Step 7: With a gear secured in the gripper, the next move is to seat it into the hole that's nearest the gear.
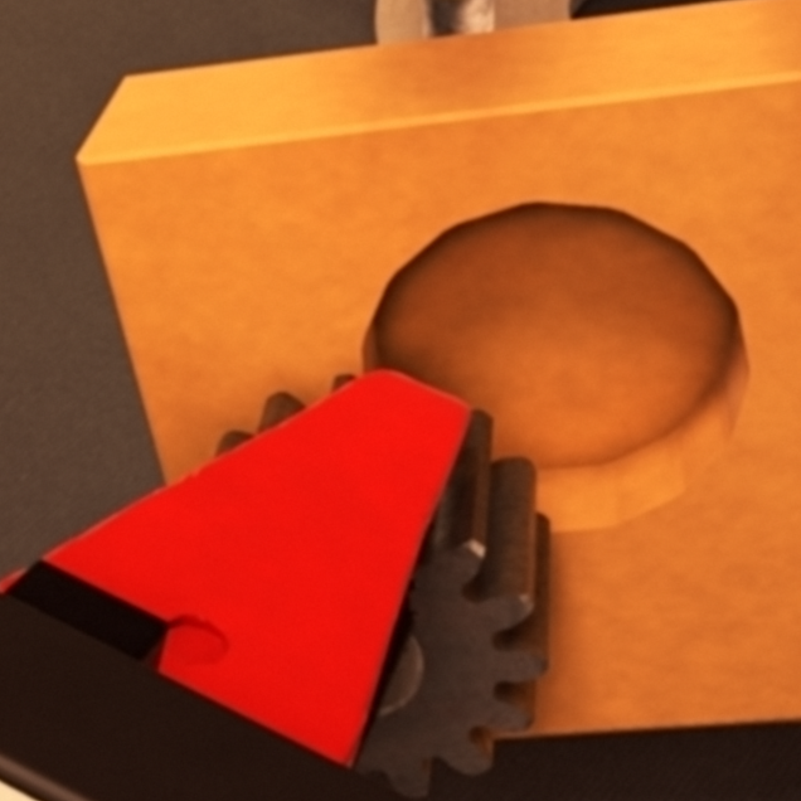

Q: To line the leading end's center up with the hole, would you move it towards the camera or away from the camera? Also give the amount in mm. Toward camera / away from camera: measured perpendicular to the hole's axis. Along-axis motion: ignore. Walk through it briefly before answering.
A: Leading end at (374, 520), hole at (552, 377)
Gap along the axis ≈ 2.1 mm
Pushed straight in, it lands at (375, 510)
Its miss has a component of 147.7 px away from the camera
Scale that way ≈ 7.1 px/mm
Offset = 147.7 / 7.1 = 20.8 mm
So: Towards, 20.8 mm

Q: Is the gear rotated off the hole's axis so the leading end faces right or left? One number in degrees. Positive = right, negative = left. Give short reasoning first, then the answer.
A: Leading end at (374, 520)
10 mm back along its center line: (365, 572)
If it were straight, that would be at (366, 572)
The difference has a component of 0.9 px left
At about 8.72 px/mm, that's 0.9 / 8.72 = 0.1 mm
Its tail end leans asin(0.1 / 10) = 1° that way, so its leading end points right
So: 1

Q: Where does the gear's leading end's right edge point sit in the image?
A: (549, 536)

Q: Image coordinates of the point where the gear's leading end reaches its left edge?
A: (200, 505)

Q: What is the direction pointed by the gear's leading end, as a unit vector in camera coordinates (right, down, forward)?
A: [0.09, -0.51, 0.85]
